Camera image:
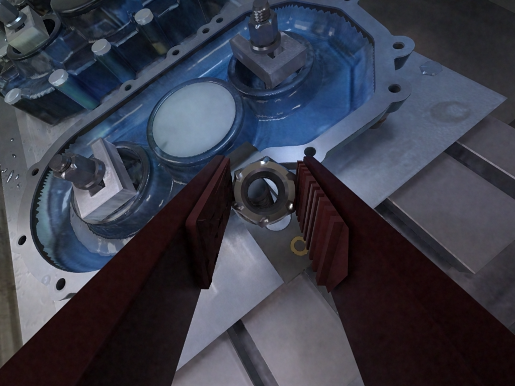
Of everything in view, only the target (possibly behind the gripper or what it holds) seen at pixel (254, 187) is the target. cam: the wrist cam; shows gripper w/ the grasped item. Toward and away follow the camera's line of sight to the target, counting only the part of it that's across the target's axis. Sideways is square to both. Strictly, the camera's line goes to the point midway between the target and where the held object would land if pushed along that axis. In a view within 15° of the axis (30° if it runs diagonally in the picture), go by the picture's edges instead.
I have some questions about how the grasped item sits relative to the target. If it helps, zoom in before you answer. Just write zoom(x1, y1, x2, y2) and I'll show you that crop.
zoom(210, 150, 310, 250)
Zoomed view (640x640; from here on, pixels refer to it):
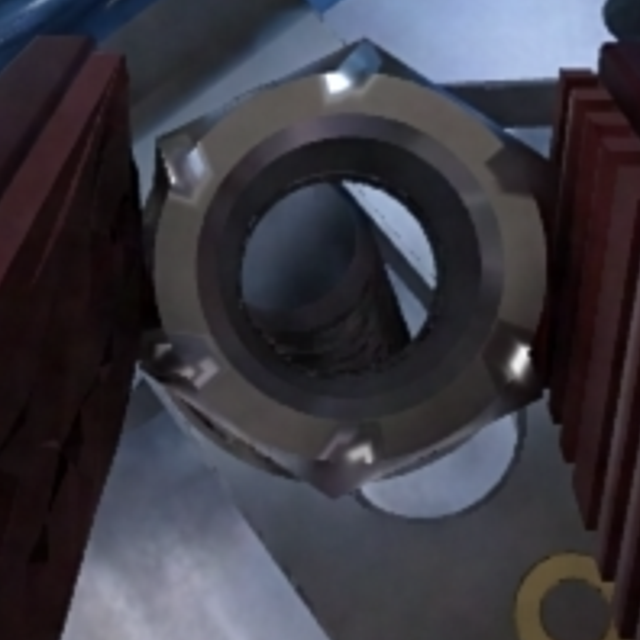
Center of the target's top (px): [283, 240]
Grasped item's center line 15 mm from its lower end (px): [344, 271]
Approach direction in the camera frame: [0.18, 0.30, 0.94]
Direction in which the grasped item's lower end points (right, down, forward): [0.00, 0.03, 1.00]
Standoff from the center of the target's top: 5.6 mm
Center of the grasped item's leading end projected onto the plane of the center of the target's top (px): [348, 297]
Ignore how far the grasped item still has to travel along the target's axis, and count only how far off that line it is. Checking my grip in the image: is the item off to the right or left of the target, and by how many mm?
Right, 2.4 mm
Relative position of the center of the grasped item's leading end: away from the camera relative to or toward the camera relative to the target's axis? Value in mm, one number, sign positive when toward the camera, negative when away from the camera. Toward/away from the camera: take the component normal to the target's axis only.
7.4
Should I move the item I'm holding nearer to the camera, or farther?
I should move it farther.
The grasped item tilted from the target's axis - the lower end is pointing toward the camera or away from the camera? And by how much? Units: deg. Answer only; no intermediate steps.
Away, 19°
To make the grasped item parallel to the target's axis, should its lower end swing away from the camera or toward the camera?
Toward
